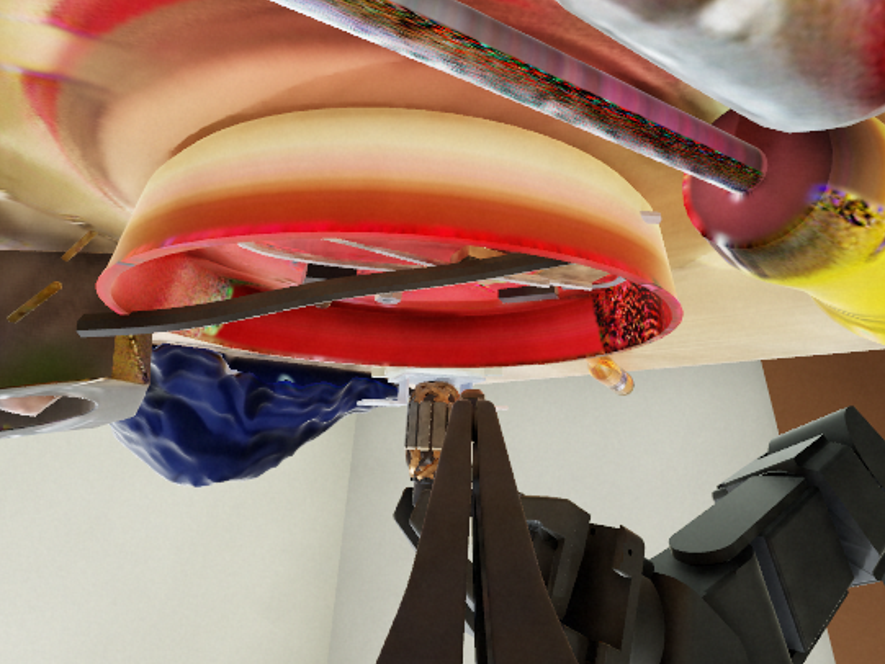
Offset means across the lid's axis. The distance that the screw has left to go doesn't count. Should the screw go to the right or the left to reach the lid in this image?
The left
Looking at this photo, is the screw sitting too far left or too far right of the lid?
It's sitting too far right.
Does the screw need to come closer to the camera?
Yes.
